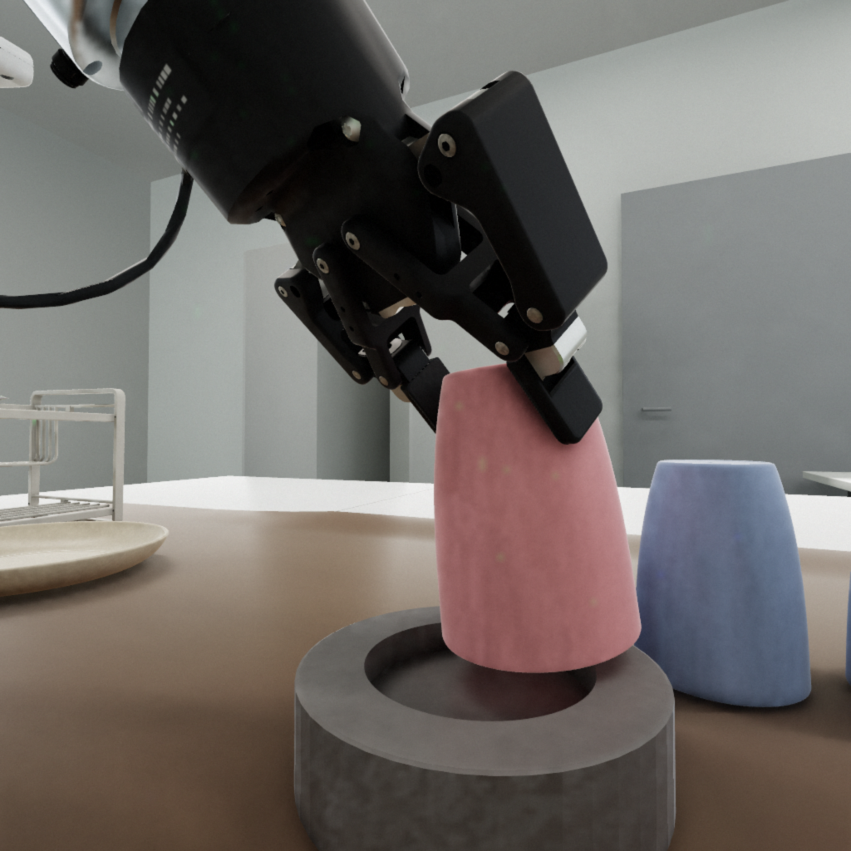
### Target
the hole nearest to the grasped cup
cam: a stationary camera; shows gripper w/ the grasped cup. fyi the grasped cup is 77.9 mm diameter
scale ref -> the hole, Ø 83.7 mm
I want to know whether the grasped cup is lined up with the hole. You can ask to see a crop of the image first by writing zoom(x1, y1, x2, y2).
zoom(260, 270, 770, 780)
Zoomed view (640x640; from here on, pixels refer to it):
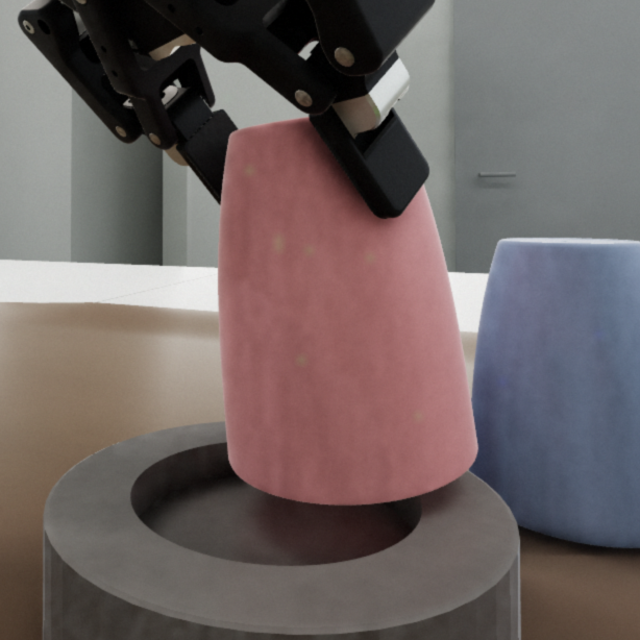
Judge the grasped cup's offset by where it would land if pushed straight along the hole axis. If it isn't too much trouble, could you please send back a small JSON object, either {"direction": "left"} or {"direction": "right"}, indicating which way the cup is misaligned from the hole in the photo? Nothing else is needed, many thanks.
{"direction": "right"}
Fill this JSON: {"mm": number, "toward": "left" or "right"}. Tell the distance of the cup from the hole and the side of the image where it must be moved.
{"mm": 23, "toward": "left"}
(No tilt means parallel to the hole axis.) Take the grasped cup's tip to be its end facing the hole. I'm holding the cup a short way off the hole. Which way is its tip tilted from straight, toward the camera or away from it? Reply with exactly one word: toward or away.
away
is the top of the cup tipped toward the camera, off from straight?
yes
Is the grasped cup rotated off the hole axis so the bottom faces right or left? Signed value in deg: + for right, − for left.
+6
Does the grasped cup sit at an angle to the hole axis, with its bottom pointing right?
Yes
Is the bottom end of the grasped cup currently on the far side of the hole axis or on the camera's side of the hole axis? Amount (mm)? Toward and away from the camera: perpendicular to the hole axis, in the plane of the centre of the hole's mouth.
Far side, 22 mm
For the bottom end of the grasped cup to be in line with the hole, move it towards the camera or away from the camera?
Towards
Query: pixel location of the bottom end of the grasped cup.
x=348, y=445
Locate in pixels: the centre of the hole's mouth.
x=273, y=489
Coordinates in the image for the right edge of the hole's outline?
x=420, y=499
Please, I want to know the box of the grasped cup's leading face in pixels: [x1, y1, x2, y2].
[229, 402, 478, 506]
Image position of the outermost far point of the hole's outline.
x=279, y=440
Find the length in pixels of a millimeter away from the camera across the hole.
1.4
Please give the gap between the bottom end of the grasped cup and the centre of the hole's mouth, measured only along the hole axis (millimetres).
7 mm
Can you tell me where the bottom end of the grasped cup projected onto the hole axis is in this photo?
x=273, y=467
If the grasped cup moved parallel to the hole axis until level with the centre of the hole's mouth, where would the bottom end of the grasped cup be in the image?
x=348, y=466
